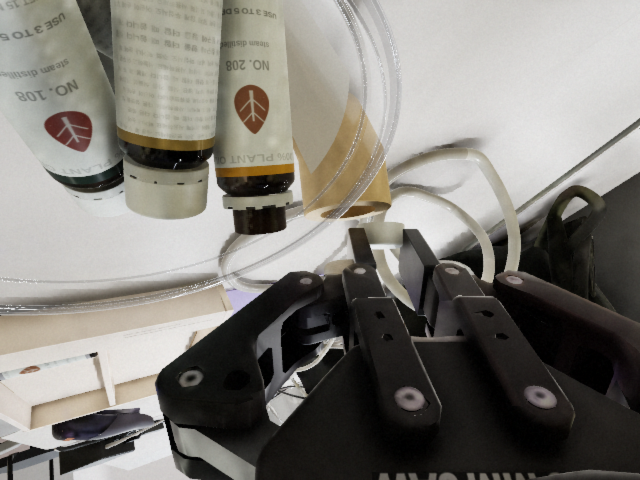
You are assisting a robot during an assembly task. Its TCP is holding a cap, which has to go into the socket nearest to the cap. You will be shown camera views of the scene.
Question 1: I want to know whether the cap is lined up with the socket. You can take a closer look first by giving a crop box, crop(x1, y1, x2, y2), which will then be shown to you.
crop(290, 140, 480, 330)
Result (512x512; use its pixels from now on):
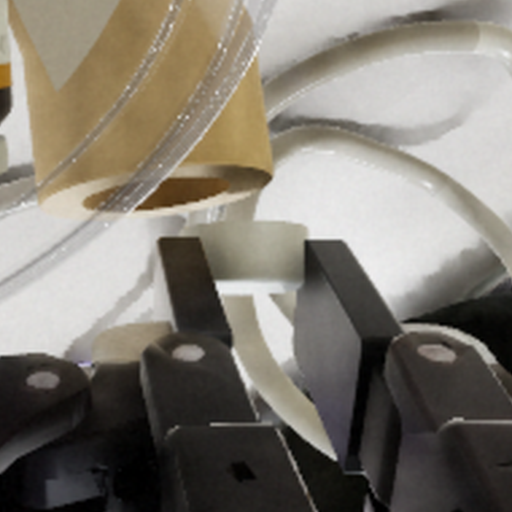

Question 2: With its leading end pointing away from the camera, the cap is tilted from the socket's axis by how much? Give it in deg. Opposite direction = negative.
0

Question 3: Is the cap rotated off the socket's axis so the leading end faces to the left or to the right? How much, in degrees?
Right, 7°

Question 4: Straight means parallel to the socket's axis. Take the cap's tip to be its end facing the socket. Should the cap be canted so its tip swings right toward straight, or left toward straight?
Left

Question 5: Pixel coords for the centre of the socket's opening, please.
[155, 195]

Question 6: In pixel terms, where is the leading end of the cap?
[243, 230]

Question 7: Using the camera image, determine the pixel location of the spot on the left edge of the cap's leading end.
[180, 231]

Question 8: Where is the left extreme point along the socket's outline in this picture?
[82, 205]

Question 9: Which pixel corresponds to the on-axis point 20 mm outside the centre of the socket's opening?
[169, 308]

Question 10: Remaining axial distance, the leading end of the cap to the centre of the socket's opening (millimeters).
8 mm

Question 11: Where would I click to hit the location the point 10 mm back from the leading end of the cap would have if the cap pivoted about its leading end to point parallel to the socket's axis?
[251, 287]

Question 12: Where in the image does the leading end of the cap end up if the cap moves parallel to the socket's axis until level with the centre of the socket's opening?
[237, 184]
